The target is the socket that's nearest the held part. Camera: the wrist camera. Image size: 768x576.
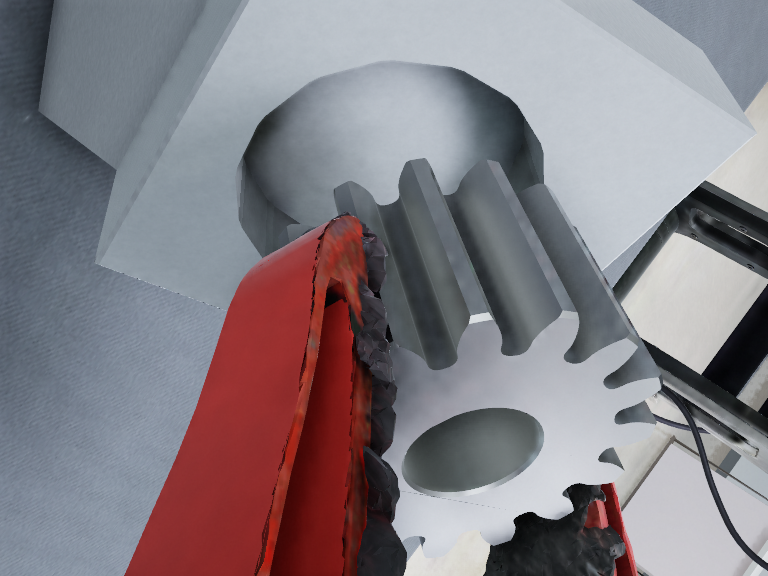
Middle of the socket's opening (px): (391, 198)
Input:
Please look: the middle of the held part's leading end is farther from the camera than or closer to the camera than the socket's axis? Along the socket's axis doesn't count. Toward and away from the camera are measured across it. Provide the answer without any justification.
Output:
Closer
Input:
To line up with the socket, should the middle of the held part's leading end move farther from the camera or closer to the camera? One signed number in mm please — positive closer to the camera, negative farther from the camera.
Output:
-0.8
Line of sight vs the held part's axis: 46 degrees
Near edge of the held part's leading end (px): (401, 159)
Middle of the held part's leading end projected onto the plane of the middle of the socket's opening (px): (404, 192)
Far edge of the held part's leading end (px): (432, 395)
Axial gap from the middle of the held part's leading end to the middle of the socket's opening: 20.3 mm
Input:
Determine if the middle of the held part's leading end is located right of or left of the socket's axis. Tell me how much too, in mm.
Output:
Right, 2.0 mm
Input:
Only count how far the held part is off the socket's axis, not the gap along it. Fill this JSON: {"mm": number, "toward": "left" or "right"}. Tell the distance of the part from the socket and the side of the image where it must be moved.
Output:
{"mm": 2.0, "toward": "left"}
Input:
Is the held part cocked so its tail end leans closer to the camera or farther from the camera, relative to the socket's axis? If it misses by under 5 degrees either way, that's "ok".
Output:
ok
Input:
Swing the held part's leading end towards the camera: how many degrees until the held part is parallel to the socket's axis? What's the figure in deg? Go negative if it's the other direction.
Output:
+1
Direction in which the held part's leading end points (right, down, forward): [-0.20, -0.68, 0.71]
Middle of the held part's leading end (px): (419, 293)
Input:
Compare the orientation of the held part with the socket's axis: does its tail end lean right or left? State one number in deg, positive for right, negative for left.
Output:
+7
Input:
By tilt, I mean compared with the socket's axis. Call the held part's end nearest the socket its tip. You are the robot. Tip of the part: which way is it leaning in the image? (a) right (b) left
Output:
b
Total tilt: 8 degrees
